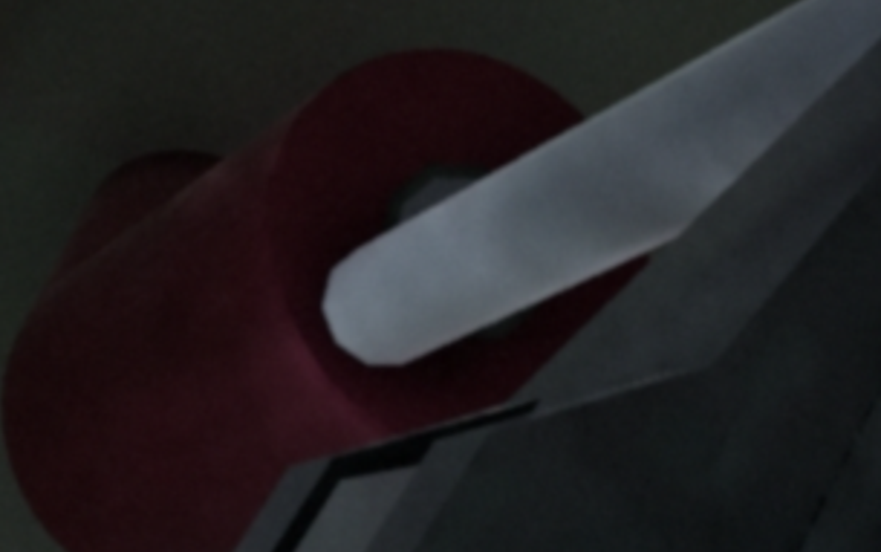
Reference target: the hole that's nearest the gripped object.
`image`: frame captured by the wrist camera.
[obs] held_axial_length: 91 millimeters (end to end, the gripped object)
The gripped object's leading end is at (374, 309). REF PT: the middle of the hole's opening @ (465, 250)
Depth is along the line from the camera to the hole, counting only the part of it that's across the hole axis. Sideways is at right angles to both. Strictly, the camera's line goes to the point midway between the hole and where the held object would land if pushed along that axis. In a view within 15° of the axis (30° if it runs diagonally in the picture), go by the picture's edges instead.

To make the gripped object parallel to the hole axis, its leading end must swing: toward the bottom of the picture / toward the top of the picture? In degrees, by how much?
1.2° down
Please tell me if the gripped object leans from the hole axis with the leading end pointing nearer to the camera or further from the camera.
Further
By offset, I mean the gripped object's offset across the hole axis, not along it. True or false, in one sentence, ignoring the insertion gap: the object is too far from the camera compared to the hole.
False, it is not too far from the camera.
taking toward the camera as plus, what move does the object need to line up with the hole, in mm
-7.5 mm
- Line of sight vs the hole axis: 31.2°
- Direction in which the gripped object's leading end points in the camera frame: [-0.34, 0.16, 0.93]
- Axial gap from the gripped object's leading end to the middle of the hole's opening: 1.2 mm
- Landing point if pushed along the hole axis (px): (365, 314)
